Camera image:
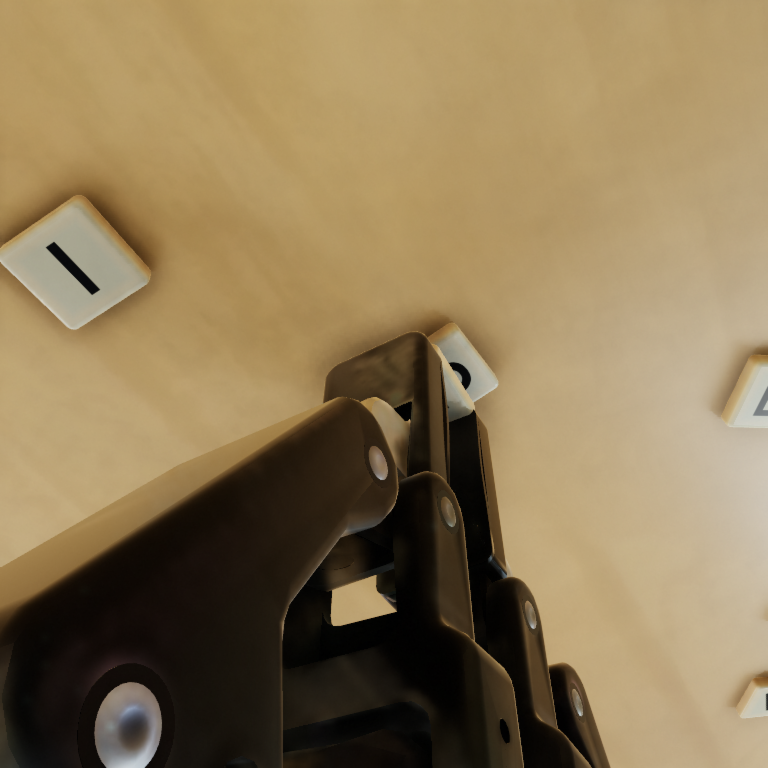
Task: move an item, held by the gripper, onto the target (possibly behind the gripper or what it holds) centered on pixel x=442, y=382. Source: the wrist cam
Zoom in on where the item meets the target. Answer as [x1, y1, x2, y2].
[260, 230, 560, 530]
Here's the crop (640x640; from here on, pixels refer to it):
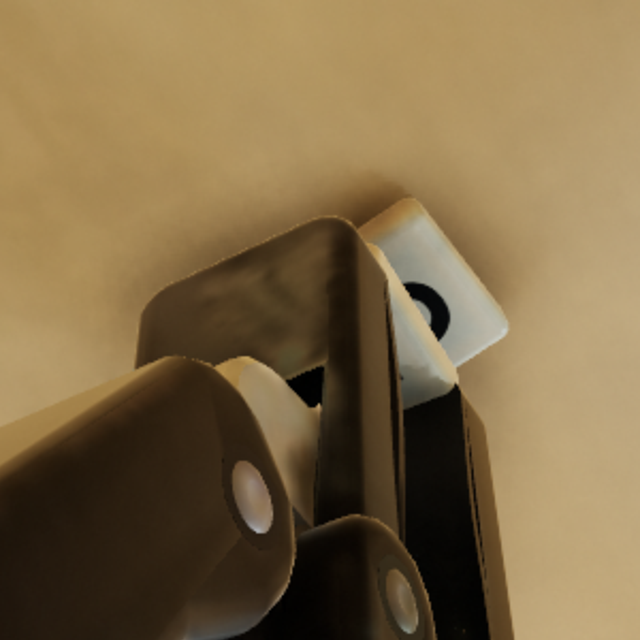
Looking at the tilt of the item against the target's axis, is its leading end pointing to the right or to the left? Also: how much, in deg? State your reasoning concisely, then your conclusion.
Leading end at x=328, y=339
10 mm back along its center line: x=324, y=415
If it were straight, that would be at x=349, y=403
The difference has a component of 27.3 px to the left
At about 11.34 px/mm, that's 27.3 / 11.34 = 2.4 mm
Its tail end leans asin(2.4 / 10) = 14° that way, so its leading end points to the right
Final answer: right, 14 deg
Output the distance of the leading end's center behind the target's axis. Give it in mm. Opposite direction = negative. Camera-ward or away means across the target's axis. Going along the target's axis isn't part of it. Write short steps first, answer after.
Leading end at x=328, y=339, target at x=390, y=326
Gap along the axis ≈ 7.2 mm
Pushed straight on, it lands at x=315, y=298
Its miss has a component of 51.5 px toward the viewer
Scale that way ≈ 8.31 px/mm
Offset = 51.5 / 8.31 = 6.2 mm
Final answer: -6.2
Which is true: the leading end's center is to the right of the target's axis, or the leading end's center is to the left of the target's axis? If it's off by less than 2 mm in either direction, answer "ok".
left
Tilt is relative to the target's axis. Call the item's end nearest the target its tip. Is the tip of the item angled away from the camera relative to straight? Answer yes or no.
no
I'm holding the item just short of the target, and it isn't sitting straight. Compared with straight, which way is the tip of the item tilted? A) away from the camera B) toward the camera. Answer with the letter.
B
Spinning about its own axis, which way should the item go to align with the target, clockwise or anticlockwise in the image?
It should go anticlockwise.
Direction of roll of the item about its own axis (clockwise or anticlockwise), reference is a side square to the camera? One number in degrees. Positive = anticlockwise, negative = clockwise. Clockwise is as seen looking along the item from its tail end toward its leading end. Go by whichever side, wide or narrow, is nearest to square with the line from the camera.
30
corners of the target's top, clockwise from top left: x=258, y=317, x=420, y=208, x=517, y=334, x=362, y=433
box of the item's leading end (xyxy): [190, 233, 462, 433]
